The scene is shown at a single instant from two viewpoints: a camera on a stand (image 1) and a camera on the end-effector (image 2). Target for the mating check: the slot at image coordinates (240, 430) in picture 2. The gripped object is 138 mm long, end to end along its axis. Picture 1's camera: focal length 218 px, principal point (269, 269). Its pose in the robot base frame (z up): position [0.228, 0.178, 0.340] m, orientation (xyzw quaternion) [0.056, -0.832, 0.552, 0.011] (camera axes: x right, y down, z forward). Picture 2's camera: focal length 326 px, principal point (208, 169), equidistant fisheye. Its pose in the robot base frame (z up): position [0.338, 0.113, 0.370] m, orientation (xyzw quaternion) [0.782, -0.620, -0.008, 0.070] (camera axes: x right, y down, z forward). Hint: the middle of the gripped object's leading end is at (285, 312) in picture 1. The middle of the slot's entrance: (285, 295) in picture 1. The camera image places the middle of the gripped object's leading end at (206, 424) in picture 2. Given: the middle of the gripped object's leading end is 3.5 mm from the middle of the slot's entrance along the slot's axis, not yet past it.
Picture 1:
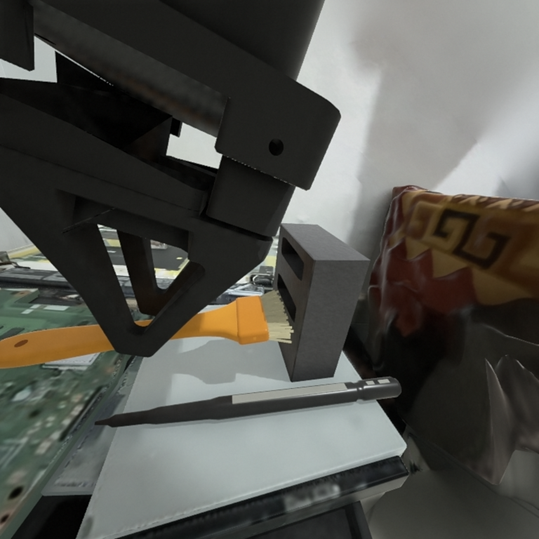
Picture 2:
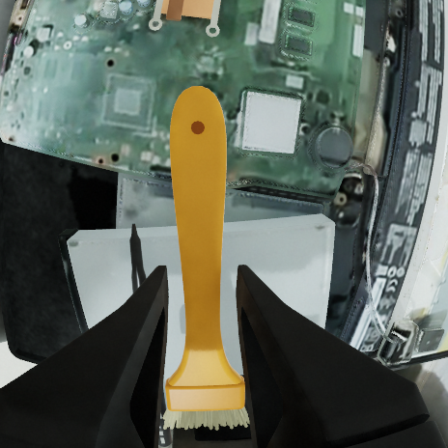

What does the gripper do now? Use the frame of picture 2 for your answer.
Swing the gripped object's rear end 7° towards the camera, pivoting on its leading end. Shift the gripped object 14.3 mm right and 1.4 mm towards the camera. Then push it straight in.
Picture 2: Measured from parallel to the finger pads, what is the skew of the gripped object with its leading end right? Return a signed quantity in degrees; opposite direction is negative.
1
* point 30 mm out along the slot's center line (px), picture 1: (234, 296)
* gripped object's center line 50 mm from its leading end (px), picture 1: (189, 325)
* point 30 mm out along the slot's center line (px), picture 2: (240, 385)
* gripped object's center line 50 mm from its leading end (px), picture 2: (203, 330)
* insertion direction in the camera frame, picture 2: [0.05, 0.99, 0.12]
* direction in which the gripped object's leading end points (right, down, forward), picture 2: [0.02, 1.00, 0.00]
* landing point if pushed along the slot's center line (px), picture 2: (207, 429)
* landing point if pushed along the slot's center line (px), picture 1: (291, 312)
